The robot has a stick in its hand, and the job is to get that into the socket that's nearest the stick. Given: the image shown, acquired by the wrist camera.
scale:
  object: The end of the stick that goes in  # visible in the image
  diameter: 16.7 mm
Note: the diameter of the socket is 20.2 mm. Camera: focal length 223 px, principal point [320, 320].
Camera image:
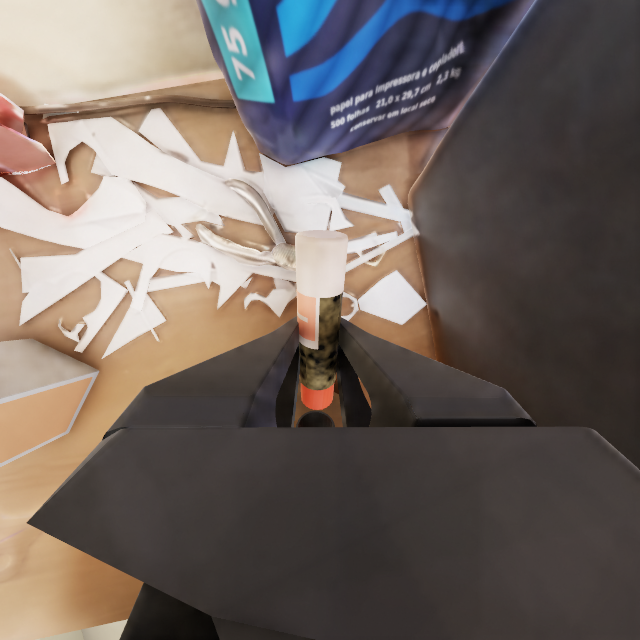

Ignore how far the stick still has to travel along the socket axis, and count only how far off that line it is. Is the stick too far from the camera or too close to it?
Too far from the camera, by 2.3 mm.
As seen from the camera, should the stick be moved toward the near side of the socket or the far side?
near
